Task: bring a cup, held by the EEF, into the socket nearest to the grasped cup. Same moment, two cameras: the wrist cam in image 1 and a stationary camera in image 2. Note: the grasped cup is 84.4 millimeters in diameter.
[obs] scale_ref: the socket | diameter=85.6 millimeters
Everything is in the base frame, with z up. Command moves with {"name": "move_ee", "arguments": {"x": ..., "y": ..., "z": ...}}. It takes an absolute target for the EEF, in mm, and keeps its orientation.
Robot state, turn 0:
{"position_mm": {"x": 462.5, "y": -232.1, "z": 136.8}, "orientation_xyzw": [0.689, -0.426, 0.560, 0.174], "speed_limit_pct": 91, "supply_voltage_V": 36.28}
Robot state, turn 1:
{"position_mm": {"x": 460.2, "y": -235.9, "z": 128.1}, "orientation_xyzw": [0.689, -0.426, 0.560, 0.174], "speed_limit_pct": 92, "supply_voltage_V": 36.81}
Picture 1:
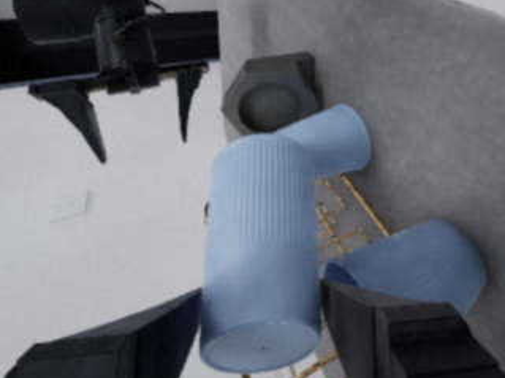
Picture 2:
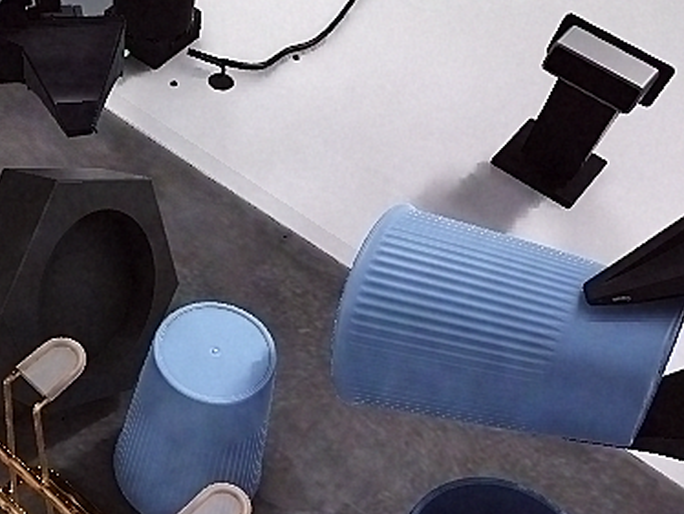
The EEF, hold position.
{"name": "move_ee", "arguments": {"x": 460.2, "y": -235.9, "z": 128.1}}

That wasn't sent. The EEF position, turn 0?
{"x": 462.5, "y": -232.1, "z": 136.8}
